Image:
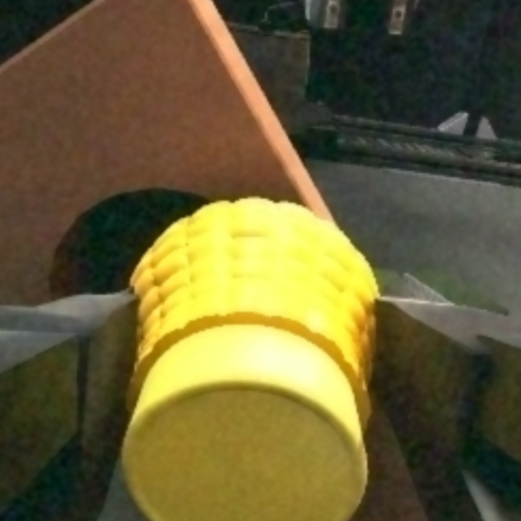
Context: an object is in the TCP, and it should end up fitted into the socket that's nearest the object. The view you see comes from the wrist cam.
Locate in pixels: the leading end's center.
(253, 305)
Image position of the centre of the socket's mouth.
(164, 300)
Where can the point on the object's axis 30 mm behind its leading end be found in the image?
(245, 435)
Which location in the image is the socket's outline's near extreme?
(181, 190)
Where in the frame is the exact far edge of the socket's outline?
(149, 393)
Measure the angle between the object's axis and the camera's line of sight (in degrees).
30°
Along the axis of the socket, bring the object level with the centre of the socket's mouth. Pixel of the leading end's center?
(254, 290)
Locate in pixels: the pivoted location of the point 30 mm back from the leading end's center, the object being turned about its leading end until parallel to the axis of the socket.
(249, 432)
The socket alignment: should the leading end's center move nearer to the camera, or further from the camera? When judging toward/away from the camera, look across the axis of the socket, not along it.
Further
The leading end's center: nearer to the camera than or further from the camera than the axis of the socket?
Nearer
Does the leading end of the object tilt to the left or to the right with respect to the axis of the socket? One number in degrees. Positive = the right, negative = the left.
+1
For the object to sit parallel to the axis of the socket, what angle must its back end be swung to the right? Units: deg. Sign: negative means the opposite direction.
+1
